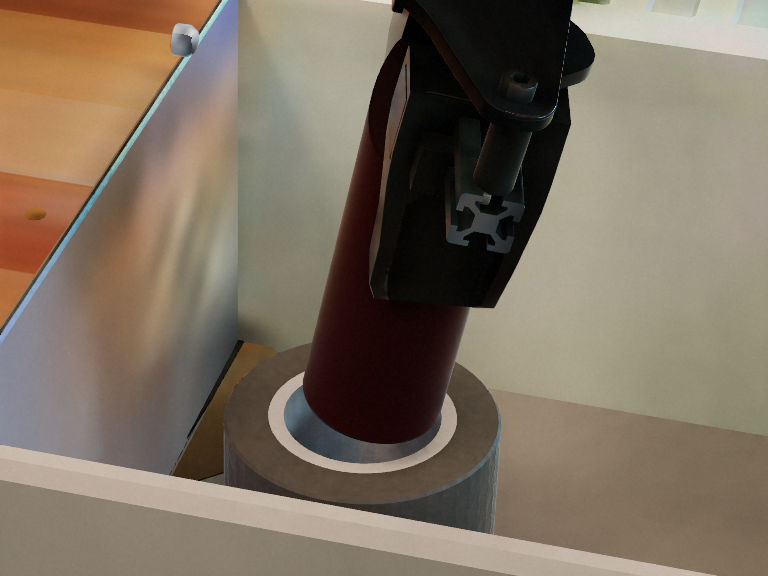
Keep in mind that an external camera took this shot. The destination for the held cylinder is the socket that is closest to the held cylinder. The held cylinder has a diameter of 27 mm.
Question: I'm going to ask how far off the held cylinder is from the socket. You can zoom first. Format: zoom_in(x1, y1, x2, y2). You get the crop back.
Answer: zoom_in(240, 270, 520, 550)
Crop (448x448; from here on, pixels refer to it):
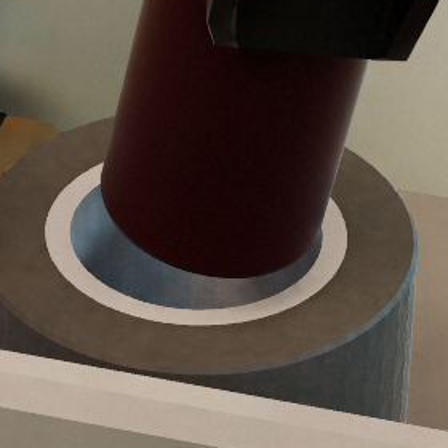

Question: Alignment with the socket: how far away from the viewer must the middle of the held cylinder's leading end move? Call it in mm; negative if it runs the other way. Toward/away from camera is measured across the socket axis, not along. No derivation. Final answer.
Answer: 3.5

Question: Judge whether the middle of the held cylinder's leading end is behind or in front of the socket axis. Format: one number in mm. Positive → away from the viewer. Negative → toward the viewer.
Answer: -3.5

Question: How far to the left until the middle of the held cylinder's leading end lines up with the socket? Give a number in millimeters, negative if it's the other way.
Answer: 1.5

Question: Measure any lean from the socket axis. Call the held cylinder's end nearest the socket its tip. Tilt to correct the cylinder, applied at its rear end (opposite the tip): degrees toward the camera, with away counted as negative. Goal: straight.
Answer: -5°

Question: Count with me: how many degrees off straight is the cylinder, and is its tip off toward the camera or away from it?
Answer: 5 degrees, away from the camera.

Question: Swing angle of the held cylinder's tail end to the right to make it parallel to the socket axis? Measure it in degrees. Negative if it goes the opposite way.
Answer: -10

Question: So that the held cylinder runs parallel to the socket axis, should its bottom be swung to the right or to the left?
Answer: right

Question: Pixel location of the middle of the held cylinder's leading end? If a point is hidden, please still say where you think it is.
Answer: [210, 203]

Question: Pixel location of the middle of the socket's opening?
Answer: [196, 232]

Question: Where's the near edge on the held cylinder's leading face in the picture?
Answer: [206, 279]

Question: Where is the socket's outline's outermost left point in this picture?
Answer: [69, 228]

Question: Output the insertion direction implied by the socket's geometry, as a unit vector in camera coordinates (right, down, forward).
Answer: [-0.03, 0.83, 0.55]

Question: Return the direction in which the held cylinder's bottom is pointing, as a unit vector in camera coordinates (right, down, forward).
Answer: [-0.20, 0.76, 0.61]

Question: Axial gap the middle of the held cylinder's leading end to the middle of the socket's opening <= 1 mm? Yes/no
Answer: no

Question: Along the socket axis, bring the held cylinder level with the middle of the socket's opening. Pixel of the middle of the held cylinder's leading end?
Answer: [208, 250]
